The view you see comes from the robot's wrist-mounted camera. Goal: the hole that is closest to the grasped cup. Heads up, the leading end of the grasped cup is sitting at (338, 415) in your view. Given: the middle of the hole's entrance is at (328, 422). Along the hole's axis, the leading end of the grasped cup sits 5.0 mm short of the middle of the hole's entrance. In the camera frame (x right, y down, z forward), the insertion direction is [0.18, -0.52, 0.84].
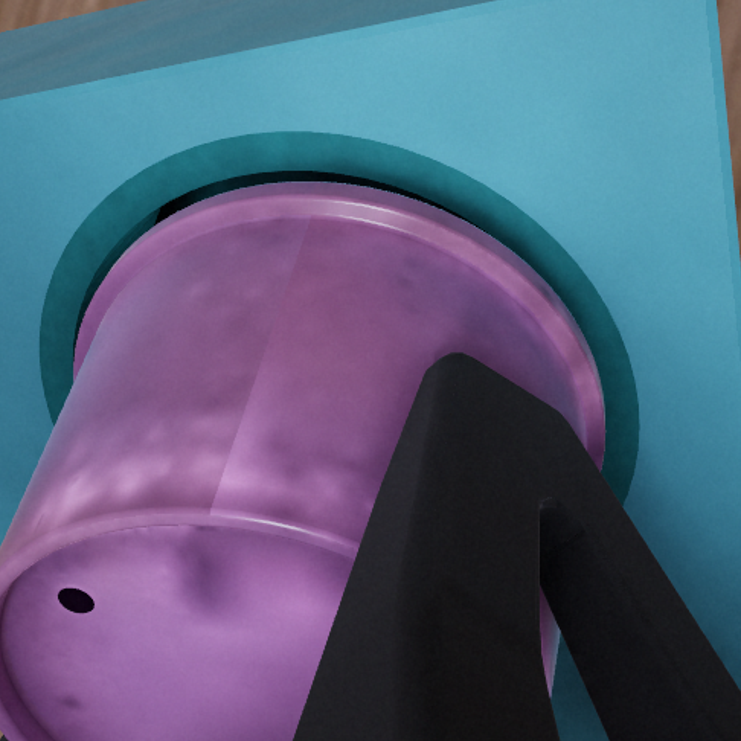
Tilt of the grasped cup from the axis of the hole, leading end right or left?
Left

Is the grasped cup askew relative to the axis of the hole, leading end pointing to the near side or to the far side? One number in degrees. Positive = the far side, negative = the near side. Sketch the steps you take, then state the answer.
If it were straight, the grasped cup would be seen about 38° from end-on
It's seen about 41° from end-on
Its tail end leans 41 - 38 = 3° to the far side, so its leading end points to the near side
Answer: -3

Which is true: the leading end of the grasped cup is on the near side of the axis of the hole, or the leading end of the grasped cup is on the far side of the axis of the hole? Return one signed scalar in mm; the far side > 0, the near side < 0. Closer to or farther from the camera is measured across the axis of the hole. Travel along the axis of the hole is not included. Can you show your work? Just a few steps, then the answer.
Leading end at (338, 415), hole at (328, 422)
Gap along the axis ≈ 5.0 mm
Pushed straight in, it lands at (347, 391)
Its miss has a component of 36.1 px to the near side
Scale that way ≈ 6.63 px/mm
Offset = 36.1 / 6.63 = 5.4 mm
Answer: -5.4
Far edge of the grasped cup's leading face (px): (273, 575)
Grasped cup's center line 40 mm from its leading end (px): (252, 713)
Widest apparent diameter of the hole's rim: 540 px
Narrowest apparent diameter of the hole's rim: 430 px
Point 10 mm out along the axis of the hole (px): (307, 473)
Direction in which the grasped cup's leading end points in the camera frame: [0.14, -0.58, 0.80]
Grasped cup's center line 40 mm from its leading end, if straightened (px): (231, 688)
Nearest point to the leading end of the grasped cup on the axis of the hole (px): (318, 446)
